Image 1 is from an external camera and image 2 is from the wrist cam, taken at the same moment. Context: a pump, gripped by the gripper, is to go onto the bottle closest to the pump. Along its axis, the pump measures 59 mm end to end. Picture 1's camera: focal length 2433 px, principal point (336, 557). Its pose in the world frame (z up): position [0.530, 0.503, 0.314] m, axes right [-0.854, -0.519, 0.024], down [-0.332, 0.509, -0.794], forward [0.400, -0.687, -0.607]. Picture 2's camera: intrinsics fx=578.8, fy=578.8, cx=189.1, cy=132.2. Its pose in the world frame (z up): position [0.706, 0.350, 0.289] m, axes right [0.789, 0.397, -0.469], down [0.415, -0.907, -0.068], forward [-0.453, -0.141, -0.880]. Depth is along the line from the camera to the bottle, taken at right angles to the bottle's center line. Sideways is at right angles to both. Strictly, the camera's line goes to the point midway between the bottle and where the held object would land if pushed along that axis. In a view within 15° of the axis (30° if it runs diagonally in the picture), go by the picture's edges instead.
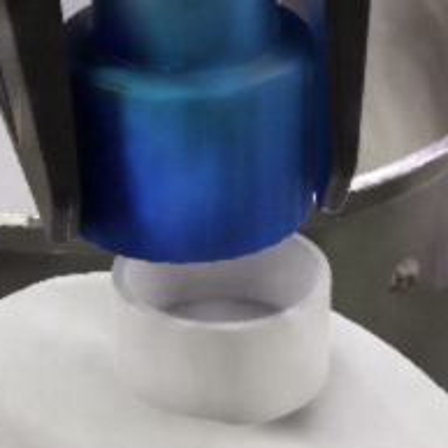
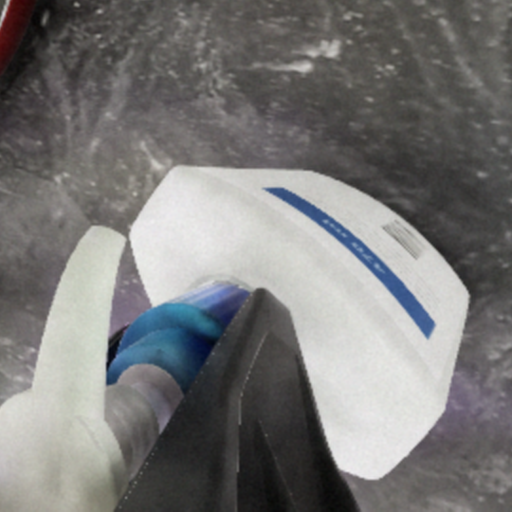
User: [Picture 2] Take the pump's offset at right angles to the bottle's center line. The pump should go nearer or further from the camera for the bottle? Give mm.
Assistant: Further, 2 mm.
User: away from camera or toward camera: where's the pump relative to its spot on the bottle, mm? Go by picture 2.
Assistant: toward camera, 2 mm
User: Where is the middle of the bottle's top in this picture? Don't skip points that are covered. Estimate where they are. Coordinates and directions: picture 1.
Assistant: (221, 270)
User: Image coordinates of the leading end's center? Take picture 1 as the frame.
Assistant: (186, 203)
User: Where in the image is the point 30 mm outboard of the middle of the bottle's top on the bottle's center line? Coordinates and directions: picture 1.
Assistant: (220, 39)
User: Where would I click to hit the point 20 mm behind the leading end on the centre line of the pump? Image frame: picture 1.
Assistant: (183, 48)
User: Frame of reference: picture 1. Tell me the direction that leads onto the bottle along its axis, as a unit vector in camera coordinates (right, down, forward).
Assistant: [-0.02, 0.79, 0.61]
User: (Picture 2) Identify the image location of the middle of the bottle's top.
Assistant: (221, 331)
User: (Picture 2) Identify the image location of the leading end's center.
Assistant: (225, 353)
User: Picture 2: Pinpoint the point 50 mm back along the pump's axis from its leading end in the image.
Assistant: (81, 450)
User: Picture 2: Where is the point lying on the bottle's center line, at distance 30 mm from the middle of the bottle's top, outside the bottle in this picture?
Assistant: (154, 368)
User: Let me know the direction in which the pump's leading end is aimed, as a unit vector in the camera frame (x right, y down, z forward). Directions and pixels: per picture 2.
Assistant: [0.46, 0.06, 0.88]
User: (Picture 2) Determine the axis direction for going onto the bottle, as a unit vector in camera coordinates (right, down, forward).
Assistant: [0.47, 0.07, 0.88]
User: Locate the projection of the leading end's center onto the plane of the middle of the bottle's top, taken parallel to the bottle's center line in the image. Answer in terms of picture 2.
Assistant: (239, 344)
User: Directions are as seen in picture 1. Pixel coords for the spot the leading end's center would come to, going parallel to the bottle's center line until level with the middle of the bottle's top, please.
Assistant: (187, 257)
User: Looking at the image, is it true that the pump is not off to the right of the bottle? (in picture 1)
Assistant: Yes
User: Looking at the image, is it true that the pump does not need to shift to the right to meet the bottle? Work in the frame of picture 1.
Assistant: No
